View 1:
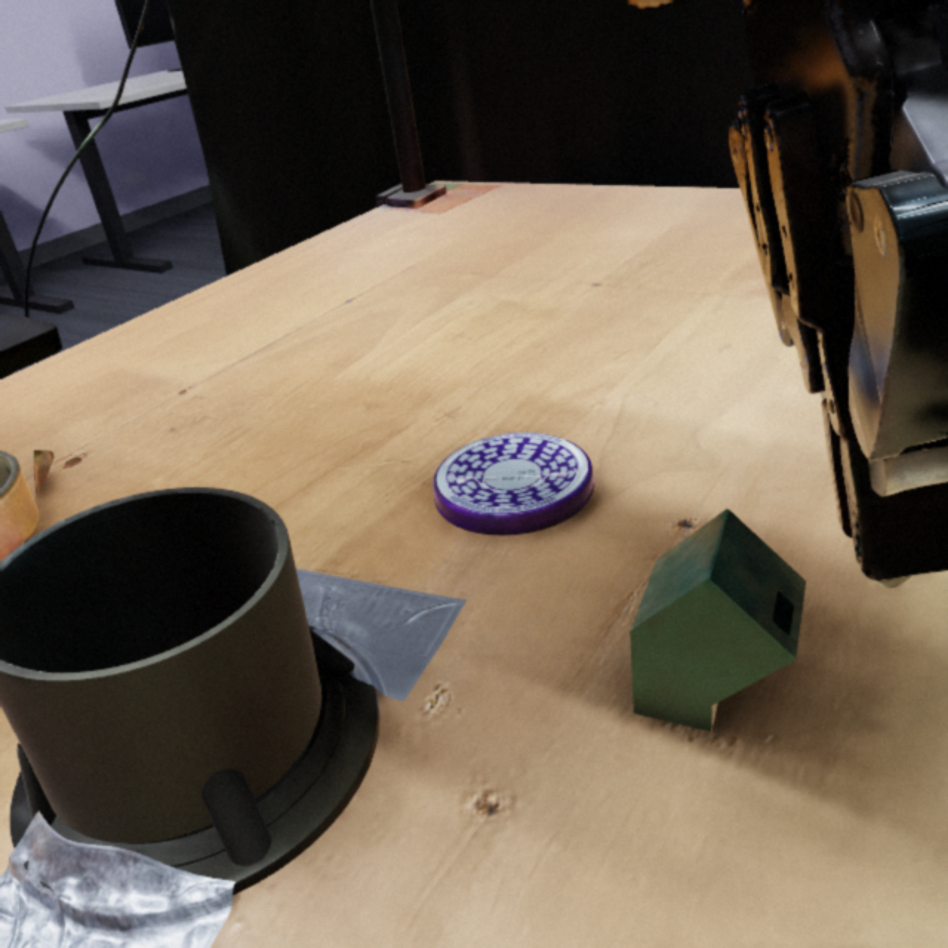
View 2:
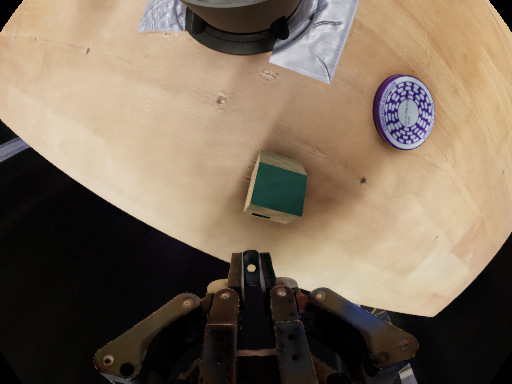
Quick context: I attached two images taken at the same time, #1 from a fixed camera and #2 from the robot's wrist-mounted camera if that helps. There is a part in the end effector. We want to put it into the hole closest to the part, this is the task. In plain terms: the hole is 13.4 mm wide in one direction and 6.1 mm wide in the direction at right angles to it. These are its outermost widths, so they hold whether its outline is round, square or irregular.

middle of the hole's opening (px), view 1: (783, 612)
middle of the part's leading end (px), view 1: (872, 576)
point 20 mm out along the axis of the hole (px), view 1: (846, 575)
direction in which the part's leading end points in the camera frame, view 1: [-0.61, 0.68, 0.39]
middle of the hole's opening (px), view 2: (261, 216)
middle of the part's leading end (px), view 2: (250, 250)
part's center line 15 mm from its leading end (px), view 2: (251, 271)
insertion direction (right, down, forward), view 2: [0.20, -0.92, 0.33]
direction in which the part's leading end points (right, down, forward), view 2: [-0.05, -0.95, 0.32]
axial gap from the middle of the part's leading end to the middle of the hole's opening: 25.3 mm
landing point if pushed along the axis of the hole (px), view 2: (257, 216)
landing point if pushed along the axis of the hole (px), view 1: (790, 623)
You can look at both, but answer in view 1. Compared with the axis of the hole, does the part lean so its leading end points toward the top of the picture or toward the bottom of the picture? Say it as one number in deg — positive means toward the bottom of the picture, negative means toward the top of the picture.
+8
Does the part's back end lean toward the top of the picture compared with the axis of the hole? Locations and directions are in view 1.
yes
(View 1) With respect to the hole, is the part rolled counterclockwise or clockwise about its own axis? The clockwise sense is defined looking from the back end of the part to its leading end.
counterclockwise
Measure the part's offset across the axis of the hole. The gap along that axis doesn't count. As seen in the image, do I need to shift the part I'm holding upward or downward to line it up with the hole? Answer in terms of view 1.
upward
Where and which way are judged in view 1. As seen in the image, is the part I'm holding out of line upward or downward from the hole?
downward
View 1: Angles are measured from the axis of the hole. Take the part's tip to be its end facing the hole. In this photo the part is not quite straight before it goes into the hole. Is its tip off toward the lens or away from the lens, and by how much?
Toward the lens, 12°
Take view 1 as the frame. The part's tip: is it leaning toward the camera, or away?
toward
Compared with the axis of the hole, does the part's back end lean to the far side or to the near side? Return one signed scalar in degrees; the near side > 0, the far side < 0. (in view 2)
-1
